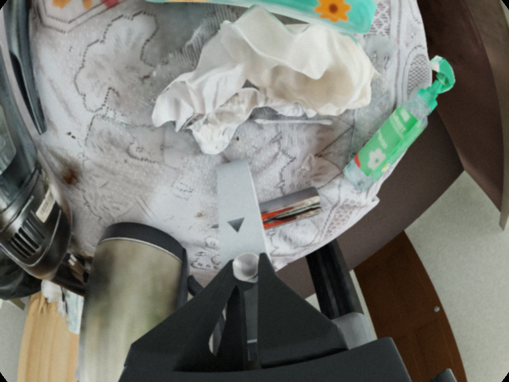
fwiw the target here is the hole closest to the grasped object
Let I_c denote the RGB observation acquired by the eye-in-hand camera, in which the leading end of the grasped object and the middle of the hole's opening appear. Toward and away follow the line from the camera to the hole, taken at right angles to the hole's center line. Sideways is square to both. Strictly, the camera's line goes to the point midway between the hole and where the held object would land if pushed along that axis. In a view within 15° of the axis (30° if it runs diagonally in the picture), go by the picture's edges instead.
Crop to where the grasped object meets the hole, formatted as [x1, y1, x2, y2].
[200, 240, 300, 340]
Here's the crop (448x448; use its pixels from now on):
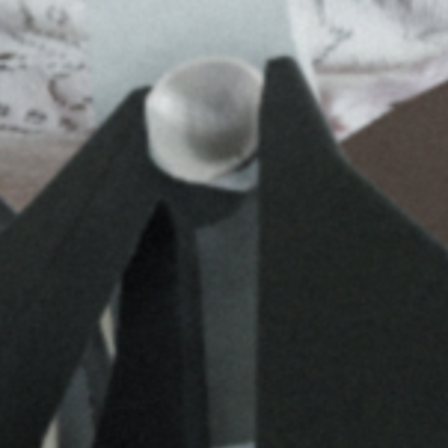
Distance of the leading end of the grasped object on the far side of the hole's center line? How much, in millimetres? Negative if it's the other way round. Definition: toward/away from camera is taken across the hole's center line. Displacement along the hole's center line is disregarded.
-3.7
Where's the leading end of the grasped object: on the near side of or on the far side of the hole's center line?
near side
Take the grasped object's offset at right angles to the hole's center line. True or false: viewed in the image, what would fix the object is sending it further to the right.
False
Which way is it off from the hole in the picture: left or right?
Right
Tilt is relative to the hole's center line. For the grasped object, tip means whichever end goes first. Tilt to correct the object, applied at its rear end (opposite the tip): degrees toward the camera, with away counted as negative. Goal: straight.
-2.3°
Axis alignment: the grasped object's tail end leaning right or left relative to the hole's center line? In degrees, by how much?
left, 1.3°
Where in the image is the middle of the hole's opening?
[194, 172]
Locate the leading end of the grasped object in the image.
[243, 170]
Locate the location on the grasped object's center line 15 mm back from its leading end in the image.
[216, 128]
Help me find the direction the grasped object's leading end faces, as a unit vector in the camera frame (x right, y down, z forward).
[0.21, 0.67, 0.71]
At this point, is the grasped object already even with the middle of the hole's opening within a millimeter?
yes
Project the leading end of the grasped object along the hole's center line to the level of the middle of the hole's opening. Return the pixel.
[244, 172]
